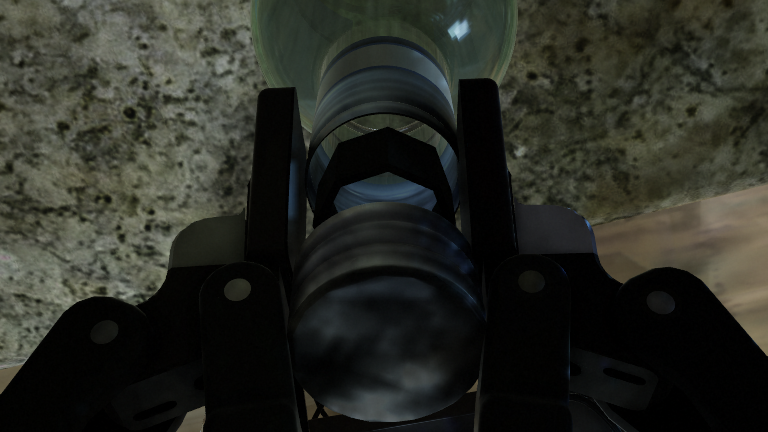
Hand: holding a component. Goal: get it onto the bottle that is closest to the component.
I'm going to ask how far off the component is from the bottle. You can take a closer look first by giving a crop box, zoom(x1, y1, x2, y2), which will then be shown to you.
zoom(300, 140, 580, 420)
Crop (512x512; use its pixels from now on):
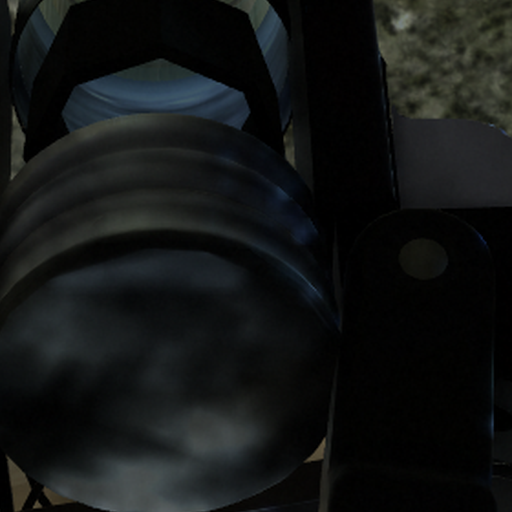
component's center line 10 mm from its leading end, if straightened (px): (156, 315)
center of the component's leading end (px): (156, 249)
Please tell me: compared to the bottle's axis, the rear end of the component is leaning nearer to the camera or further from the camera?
further
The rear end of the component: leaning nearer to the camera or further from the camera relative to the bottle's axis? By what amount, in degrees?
further, 4.2°
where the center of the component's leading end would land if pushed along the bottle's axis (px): (156, 191)
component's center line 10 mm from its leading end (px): (159, 322)
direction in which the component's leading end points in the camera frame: [-0.02, -0.55, 0.83]
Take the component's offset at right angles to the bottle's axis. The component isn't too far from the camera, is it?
Yes, it is.
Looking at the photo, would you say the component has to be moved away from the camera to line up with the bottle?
No
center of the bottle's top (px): (154, 162)
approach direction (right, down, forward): [0.00, -0.49, 0.87]
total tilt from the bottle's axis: 4.3°
